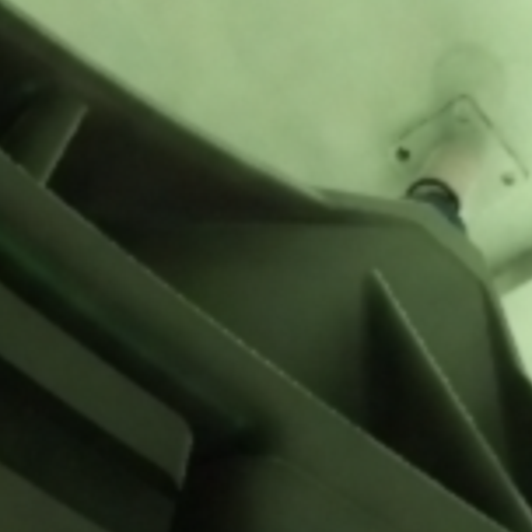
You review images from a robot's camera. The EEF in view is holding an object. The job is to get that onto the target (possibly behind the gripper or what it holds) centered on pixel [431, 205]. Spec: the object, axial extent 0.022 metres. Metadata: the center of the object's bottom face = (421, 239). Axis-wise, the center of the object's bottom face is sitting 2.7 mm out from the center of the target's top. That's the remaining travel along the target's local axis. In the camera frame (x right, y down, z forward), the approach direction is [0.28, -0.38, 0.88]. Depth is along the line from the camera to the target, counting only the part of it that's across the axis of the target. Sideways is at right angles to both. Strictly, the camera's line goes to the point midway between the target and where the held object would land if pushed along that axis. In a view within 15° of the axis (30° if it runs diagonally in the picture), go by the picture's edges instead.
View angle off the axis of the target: 29.7°
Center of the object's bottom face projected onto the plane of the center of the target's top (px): (426, 230)
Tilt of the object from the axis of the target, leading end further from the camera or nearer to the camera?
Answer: Further
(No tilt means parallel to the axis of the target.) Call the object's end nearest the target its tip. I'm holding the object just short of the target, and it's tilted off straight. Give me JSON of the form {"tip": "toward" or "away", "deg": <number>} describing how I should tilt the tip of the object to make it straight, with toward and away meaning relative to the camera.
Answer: {"tip": "toward", "deg": 6.5}
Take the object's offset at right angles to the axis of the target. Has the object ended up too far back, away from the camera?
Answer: Yes
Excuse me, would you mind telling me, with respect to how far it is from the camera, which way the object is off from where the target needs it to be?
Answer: Too far from the camera
